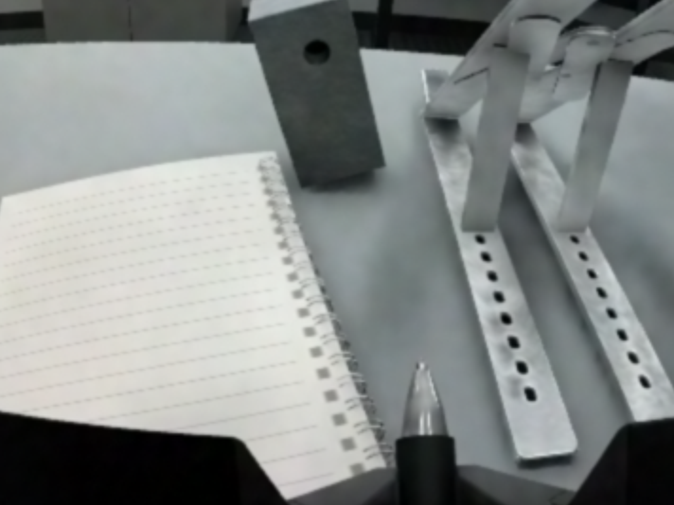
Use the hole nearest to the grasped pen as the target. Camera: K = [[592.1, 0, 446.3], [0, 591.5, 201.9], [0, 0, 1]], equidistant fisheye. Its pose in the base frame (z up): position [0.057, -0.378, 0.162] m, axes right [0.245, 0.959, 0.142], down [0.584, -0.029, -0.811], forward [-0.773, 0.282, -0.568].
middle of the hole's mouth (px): (316, 52)
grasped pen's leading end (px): (421, 358)
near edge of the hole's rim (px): (314, 40)
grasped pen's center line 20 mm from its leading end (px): (425, 457)
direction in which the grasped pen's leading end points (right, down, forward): [-0.06, -0.82, 0.58]
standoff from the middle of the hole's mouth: 164.1 mm
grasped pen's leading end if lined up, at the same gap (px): (374, 371)
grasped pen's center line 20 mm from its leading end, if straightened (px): (446, 443)
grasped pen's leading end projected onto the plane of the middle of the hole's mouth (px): (338, 46)
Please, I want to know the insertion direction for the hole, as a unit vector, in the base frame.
[-1.00, 0.00, 0.00]
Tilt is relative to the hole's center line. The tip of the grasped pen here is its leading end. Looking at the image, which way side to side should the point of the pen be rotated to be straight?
Left
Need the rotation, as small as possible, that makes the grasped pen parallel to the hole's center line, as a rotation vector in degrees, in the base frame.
[0, -19, 8]
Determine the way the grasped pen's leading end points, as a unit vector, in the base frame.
[-0.94, 0.13, 0.33]
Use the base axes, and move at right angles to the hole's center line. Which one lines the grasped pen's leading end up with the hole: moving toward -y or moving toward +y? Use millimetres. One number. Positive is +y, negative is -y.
-9.2
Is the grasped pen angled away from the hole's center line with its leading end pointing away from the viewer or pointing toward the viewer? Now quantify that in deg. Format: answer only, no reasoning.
toward, 17°
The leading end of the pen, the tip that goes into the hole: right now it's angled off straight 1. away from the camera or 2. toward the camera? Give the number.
2
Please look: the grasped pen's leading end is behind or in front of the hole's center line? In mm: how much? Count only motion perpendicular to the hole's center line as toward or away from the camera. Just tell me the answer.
in front, 0.8 mm
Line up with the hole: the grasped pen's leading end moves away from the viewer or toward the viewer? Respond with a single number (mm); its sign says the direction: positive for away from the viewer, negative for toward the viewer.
0.8
